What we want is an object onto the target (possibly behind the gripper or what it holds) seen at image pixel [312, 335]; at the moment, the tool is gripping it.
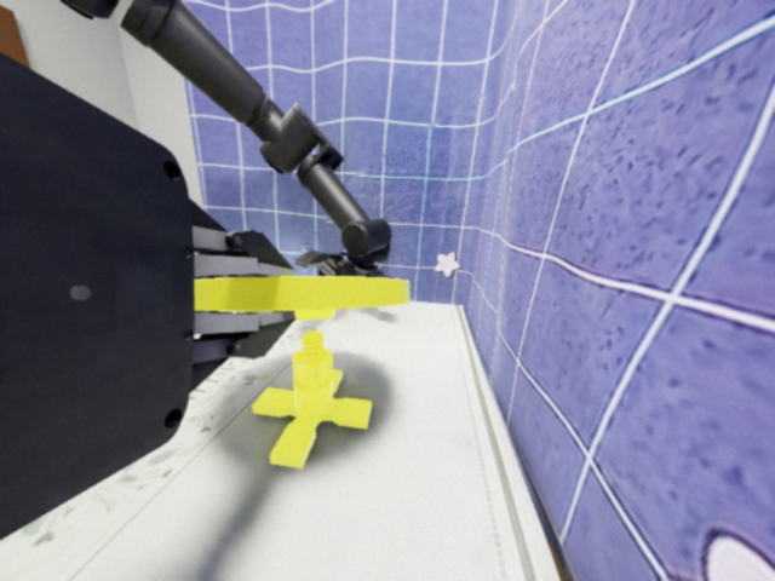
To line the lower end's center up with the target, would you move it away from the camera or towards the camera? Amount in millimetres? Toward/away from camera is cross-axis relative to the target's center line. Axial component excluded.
Can't tell exactly from this view: somewhere between 8.0 mm towards and 3.0 mm away. A closer look or another angle would help.
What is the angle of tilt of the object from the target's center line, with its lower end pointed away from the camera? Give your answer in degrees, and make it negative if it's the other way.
-19
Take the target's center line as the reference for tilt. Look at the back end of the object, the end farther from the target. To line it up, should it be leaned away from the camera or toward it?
Toward it
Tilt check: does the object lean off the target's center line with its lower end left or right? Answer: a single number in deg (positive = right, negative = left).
0
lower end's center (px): [313, 317]
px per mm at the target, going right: 1.0
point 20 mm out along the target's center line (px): [312, 317]
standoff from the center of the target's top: 20.0 mm
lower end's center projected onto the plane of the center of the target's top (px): [314, 335]
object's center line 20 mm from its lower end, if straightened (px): [313, 298]
